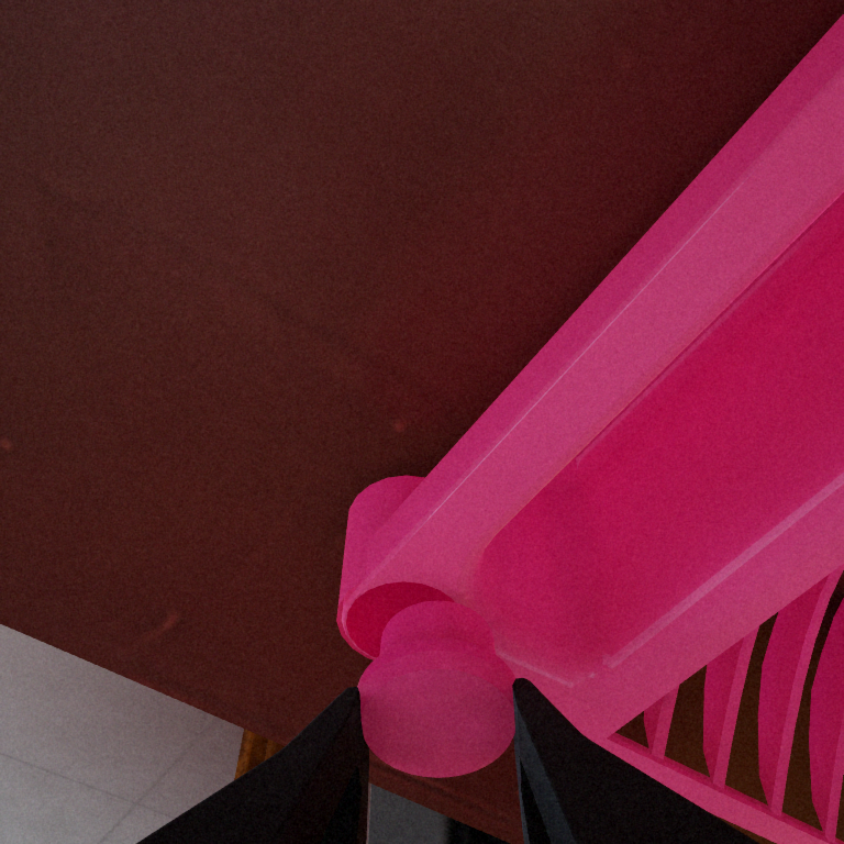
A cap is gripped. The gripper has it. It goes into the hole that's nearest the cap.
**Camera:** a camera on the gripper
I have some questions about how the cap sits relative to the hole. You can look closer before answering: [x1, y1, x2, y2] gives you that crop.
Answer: [300, 530, 610, 840]
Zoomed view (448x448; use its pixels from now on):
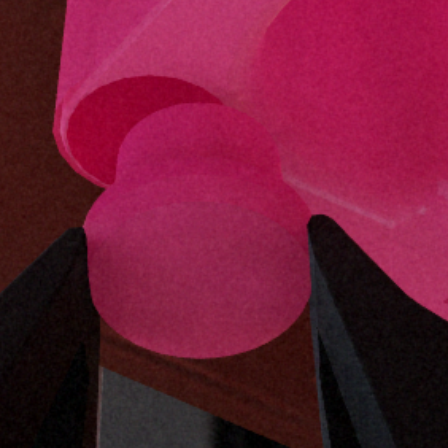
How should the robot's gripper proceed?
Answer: Tilt the cap's rear end 5° away from the camera, pivoting on its leading end. Shift the cap 6 mm left and 2 mm away from the camera. Then slide it straight in.
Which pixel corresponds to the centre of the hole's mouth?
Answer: [151, 136]
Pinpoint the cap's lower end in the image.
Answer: [198, 165]
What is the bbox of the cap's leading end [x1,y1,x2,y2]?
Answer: [117, 102, 280, 224]
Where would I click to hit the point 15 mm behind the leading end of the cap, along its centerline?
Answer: [199, 251]
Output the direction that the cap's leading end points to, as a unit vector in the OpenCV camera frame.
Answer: [0.01, -0.49, 0.87]
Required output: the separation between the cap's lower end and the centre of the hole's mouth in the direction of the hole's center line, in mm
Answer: 7
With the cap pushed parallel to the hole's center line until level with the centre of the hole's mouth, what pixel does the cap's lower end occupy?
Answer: [198, 125]
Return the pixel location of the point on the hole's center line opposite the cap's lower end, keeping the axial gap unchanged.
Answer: [150, 176]
